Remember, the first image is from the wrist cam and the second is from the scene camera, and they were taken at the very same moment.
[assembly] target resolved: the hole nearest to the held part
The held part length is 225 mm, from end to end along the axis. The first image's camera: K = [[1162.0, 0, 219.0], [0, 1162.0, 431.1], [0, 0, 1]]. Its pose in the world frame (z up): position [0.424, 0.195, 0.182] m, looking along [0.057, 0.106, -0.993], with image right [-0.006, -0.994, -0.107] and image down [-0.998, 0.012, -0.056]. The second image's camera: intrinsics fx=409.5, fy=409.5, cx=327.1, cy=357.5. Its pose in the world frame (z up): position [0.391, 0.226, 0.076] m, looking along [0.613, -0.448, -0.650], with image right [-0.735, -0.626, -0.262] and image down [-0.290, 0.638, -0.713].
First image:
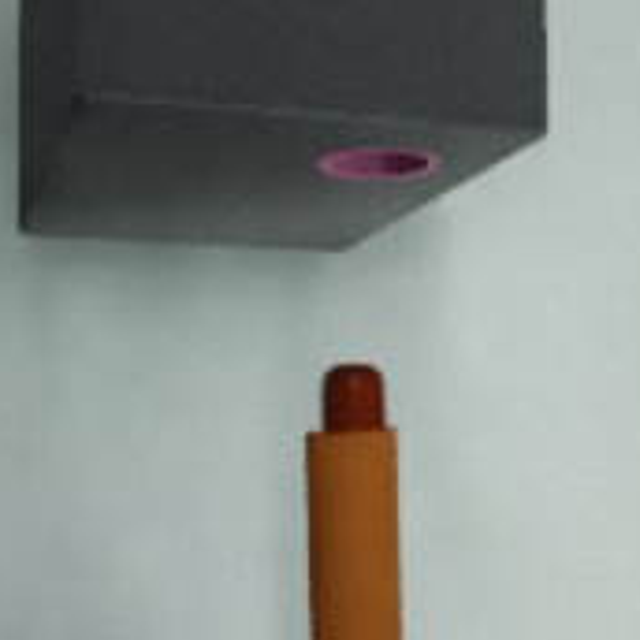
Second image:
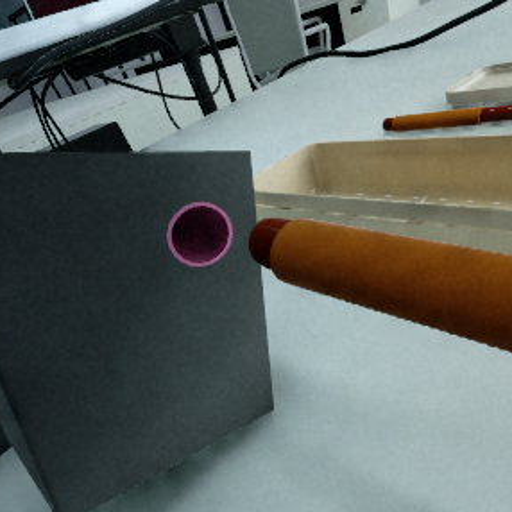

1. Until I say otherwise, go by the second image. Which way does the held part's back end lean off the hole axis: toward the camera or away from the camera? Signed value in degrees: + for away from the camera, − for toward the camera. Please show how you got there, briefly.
Leading end at x=261, y=240
20 mm back along its center line: x=374, y=268
If it were straight, that would be at x=372, y=260
The difference has a component of 3.9 px away from the camera
At about 5.02 px/mm, that's 3.9 / 5.02 = 0.8 mm
Its back end leans asin(0.8 / 20) = 2° that way, so its leading end points toward the camera
Answer: 2
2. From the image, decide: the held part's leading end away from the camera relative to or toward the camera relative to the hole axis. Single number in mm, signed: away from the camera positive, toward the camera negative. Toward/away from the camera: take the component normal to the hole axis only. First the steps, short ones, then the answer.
The second image: leading end at x=261, y=240, hole at x=201, y=235
The first image: leading end at x=352, y=363, hole at x=377, y=164
Let g be the gap along the axis, d the offset away from the second image's camera, and s the offset downward in the second image
s ≈ -0.8 mm
In the second image it looks 8.2 mm out along the axis: 0.53 g + 0.85 d + 0.01 s = 8.2
In the first image it looks 21.5 mm out along the axis: 0.96 g + 0.18 d + 0.21 s = 21.5
Solving: g = 23.5 mm, d = -5.0 mm
Answer: -5.0
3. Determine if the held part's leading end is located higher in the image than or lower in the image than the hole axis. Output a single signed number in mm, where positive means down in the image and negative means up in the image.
-0.8
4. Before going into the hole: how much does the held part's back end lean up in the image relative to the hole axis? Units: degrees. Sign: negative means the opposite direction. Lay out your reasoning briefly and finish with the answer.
Leading end at x=261, y=240
20 mm back along its center line: x=374, y=268
If it were straight, that would be at x=372, y=260
The difference has a component of 7.7 px down in the image
At about 8.9 px/mm, that's 7.7 / 8.9 = 0.9 mm
Its back end leans asin(0.9 / 20) = 3° that way, so its leading end points up in the image
Answer: -3
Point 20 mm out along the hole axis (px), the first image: x=380, y=337
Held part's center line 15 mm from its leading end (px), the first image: x=354, y=498
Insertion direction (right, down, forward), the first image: [-0.01, -1.00, 0.06]
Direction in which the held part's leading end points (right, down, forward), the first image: [-0.02, -1.00, 0.00]
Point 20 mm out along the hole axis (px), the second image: x=270, y=248
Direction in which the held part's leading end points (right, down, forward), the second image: [-0.75, -0.33, 0.57]
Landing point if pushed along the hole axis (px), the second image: x=178, y=225
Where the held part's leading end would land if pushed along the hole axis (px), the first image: x=349, y=156
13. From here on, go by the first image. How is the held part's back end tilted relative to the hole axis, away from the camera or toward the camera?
Away
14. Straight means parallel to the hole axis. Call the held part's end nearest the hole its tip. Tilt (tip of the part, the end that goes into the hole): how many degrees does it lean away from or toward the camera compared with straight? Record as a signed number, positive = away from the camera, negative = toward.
-3°
